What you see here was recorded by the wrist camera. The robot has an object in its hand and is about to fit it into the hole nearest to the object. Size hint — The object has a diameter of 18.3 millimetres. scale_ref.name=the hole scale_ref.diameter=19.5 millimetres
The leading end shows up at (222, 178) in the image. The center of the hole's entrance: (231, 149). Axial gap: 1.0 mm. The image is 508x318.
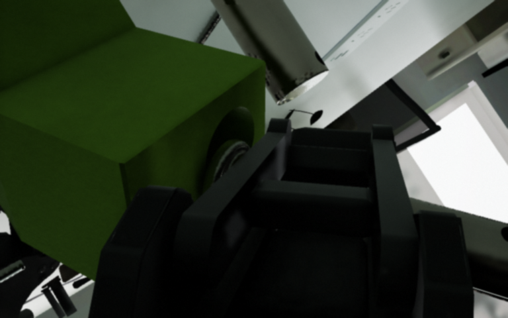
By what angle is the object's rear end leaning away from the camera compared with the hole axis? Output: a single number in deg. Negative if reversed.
3
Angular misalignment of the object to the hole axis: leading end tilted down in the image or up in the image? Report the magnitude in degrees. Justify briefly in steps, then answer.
Leading end at (222, 178)
50 mm back along its center line: (455, 247)
If it were straight, that would be at (449, 266)
The difference has a component of 20.1 px up in the image
At about 5.45 px/mm, that's 20.1 / 5.45 = 3.7 mm
Its rear end leans asin(3.7 / 50) = 4° that way, so its leading end points down in the image
So: Down, 4°
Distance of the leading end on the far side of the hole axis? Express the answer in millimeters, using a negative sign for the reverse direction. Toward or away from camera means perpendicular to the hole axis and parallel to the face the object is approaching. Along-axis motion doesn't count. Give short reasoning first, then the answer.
Leading end at (222, 178), hole at (231, 149)
Gap along the axis ≈ 1.0 mm
Pushed straight in, it lands at (218, 177)
Its miss has a component of 2.0 px closer to the camera
Scale that way ≈ 2.14 px/mm
Offset = 2.0 / 2.14 = 0.9 mm
So: -0.9
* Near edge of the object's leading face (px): (204, 172)
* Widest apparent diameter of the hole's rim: 87 px
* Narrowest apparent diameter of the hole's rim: 41 px
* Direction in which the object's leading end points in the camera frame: [-0.89, -0.24, 0.38]
